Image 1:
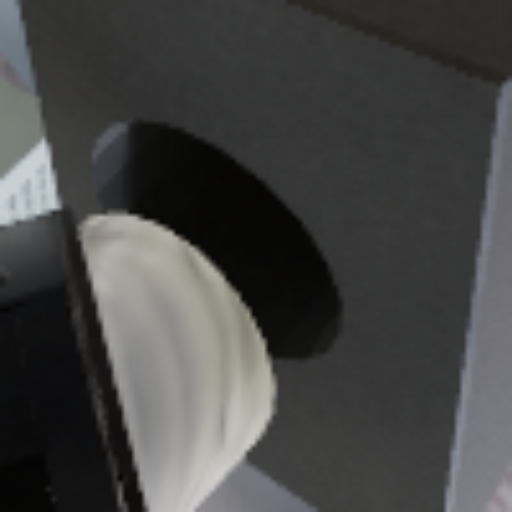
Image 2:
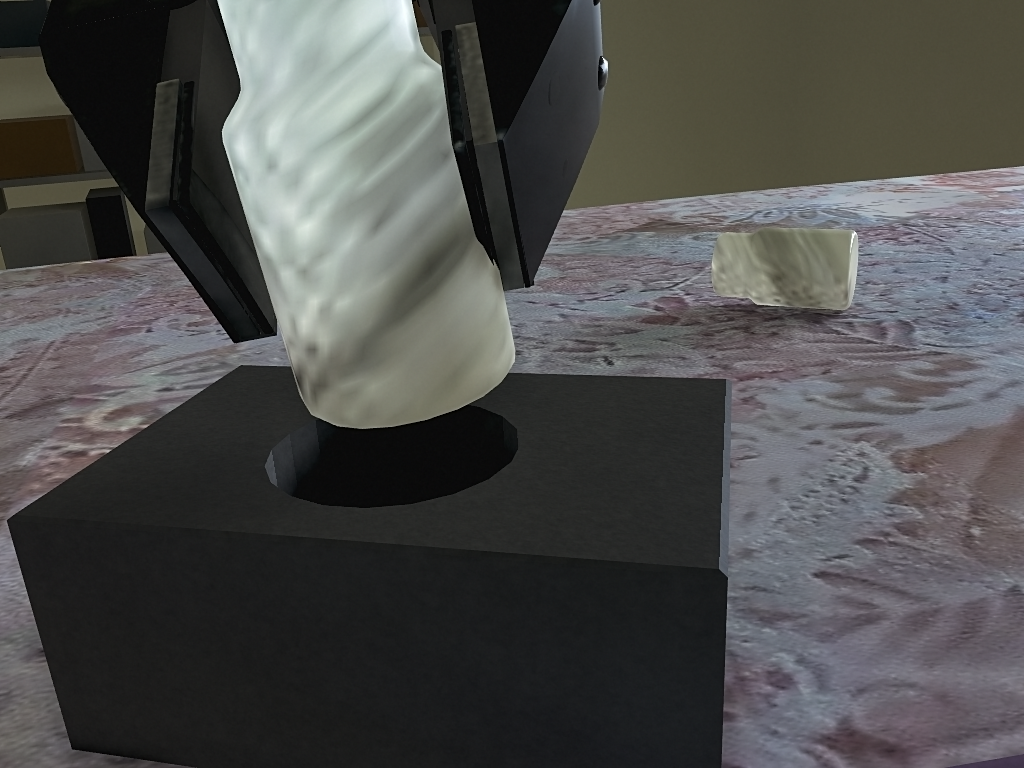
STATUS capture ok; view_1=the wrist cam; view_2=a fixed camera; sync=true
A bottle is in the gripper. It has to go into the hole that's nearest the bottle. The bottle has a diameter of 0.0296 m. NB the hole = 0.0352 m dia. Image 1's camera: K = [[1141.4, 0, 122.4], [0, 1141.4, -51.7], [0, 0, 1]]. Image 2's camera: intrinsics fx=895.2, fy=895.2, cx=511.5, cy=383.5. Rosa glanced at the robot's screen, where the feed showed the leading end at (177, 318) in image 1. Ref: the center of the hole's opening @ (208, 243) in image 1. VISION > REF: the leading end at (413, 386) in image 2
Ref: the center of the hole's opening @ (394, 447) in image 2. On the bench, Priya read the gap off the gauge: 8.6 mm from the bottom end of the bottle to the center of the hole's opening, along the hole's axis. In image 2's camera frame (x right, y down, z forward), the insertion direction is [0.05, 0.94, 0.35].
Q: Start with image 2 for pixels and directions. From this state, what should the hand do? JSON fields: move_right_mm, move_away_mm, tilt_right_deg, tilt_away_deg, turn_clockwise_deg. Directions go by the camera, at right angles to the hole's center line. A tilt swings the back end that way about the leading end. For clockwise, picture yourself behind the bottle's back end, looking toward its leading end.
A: {"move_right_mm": -3.5, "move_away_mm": -0.4, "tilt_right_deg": 8, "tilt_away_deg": 1, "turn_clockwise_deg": 0}
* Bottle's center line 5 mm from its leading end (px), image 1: (148, 345)
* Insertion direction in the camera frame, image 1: [0.62, -0.52, 0.58]
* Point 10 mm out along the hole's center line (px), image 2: (387, 380)
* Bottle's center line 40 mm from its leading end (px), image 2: (338, 88)
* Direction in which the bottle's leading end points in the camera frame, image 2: [0.19, 0.91, 0.37]
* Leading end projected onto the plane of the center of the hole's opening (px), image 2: (418, 443)
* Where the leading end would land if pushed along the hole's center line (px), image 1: (221, 266)
